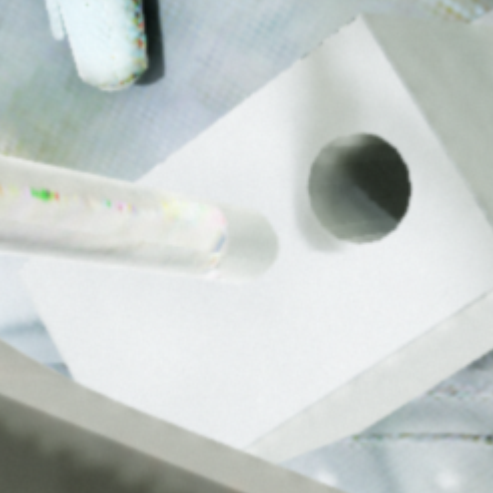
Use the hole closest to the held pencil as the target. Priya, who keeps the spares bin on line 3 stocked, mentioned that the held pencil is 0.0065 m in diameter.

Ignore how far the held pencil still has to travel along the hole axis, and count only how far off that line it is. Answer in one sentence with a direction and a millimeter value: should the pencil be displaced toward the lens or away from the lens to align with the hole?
It should be displaced 3.1 mm toward the lens.
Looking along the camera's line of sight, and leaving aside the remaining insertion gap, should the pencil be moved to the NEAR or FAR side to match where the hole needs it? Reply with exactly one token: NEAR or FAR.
NEAR
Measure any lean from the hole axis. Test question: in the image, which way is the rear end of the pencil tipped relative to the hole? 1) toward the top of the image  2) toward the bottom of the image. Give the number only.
1
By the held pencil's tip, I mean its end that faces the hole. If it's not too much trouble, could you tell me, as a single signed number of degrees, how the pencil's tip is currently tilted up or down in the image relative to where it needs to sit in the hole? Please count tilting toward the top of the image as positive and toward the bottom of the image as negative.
-8°
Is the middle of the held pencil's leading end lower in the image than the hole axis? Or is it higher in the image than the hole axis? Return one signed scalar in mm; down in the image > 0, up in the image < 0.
+4.1
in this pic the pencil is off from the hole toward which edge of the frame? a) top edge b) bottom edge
b
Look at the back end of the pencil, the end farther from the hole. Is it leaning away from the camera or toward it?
Toward it
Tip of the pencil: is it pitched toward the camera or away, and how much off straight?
Away, 3°
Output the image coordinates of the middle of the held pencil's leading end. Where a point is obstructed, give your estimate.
[255, 247]
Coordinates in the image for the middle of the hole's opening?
[358, 188]
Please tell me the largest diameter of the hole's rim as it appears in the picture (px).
113 px
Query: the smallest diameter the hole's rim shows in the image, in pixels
102 px
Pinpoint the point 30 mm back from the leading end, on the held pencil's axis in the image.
[83, 218]
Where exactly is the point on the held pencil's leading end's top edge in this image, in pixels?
[252, 215]
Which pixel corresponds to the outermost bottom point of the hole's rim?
[366, 244]
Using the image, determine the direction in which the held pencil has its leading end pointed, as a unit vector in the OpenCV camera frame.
[0.46, 0.10, 0.88]
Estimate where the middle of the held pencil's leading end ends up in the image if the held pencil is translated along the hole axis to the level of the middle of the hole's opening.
[334, 235]
